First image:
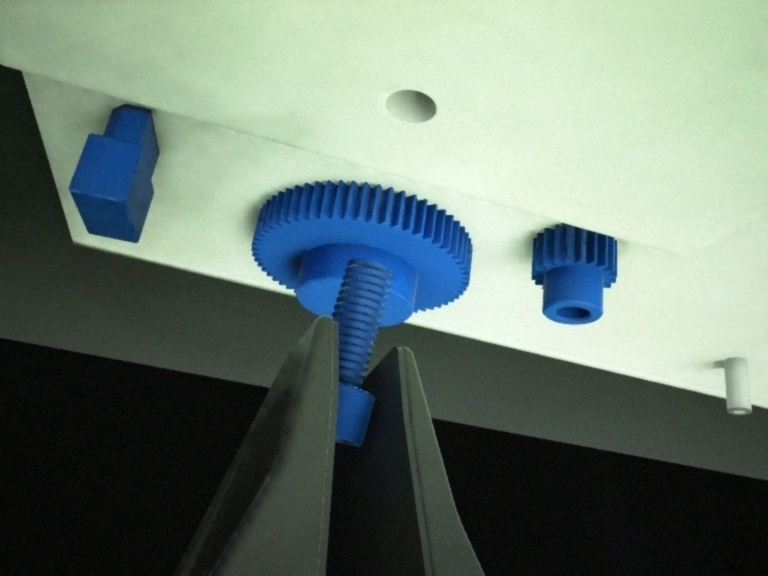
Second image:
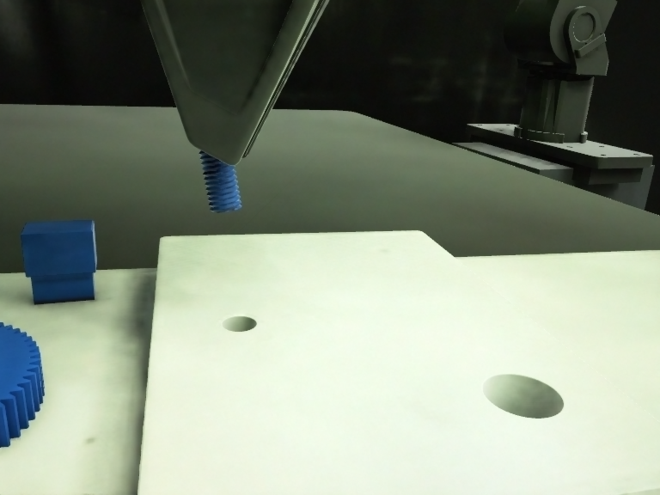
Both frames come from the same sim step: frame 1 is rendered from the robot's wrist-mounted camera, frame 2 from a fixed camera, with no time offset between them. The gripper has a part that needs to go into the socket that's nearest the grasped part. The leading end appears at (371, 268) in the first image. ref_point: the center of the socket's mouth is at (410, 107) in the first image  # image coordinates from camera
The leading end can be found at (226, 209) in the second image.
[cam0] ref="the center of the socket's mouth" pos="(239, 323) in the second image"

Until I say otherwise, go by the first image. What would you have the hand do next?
Tilt the part's rear end 7° right and 8° to the near side, pivoting on its leading end. Move the part 2 mm right and 3 mm to the near side. Then slide it straight in.
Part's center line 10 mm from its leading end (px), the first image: (354, 325)
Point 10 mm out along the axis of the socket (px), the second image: (239, 288)
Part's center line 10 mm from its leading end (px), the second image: (218, 169)
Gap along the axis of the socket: 31 mm
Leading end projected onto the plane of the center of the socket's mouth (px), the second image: (226, 321)
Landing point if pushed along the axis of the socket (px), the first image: (395, 115)

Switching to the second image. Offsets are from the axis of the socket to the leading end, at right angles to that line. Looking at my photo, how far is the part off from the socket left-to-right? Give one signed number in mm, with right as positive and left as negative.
-3 mm
